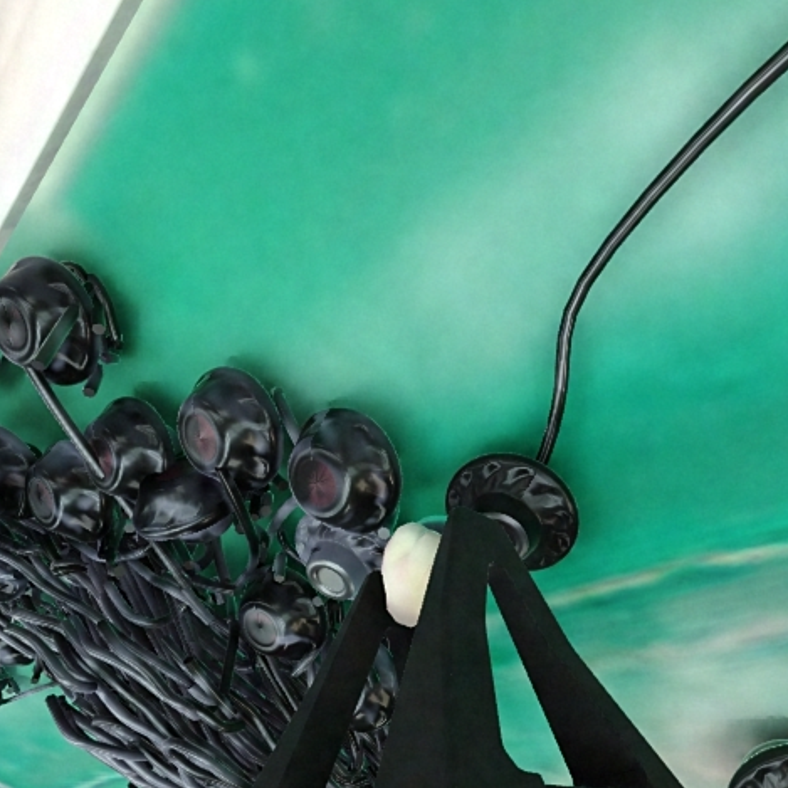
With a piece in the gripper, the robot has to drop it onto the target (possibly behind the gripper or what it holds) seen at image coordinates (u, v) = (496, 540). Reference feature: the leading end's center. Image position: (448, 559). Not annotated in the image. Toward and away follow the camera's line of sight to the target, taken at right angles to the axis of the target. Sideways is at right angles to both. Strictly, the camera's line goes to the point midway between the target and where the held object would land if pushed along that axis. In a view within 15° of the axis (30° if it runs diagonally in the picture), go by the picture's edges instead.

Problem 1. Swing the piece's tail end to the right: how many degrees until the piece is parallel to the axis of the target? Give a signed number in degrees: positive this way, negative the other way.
7
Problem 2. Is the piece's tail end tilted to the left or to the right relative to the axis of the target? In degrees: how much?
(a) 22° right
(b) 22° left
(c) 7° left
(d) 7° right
c
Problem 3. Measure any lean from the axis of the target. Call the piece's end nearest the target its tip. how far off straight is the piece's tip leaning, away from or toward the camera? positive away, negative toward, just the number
+5°
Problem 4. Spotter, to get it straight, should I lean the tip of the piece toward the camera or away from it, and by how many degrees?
Toward the camera, 5°
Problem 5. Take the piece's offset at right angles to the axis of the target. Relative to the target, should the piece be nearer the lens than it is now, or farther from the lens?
Farther
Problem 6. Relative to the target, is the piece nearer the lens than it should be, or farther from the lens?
Nearer
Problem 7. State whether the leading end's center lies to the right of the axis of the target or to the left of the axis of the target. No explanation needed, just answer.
Left
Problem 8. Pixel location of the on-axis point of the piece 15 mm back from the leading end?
(419, 589)
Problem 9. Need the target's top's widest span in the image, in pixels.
66 px
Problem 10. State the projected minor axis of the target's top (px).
49 px
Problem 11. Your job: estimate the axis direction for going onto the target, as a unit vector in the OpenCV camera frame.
[0.37, -0.55, 0.75]
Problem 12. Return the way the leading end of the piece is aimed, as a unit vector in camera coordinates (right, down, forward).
[0.44, -0.41, 0.80]
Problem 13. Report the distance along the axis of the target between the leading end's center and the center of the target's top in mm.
17.3 mm
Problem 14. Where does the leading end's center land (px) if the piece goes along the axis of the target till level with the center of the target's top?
(471, 521)
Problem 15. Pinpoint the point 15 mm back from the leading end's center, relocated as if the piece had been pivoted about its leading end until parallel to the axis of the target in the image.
(424, 597)
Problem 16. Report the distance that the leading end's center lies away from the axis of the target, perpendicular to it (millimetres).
8.8 mm
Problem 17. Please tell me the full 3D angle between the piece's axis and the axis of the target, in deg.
9°
